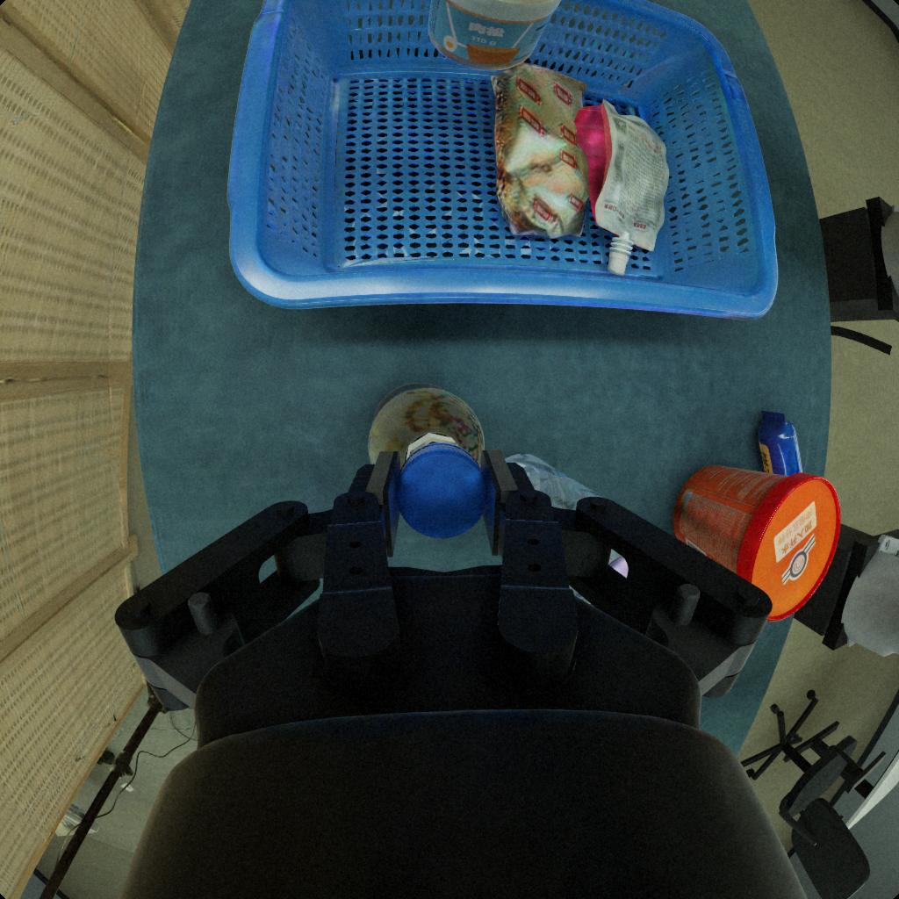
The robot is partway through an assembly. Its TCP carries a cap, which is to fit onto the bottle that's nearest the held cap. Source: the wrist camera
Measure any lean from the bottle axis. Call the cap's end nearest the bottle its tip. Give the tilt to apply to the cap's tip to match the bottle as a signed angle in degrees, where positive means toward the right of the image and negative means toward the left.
-5°
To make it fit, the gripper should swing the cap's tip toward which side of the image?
Left
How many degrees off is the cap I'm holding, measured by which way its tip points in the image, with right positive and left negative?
5°
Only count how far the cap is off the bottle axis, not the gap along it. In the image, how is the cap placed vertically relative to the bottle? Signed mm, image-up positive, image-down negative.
-2.9 mm
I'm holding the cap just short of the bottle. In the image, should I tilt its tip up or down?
Up
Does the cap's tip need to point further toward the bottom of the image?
No
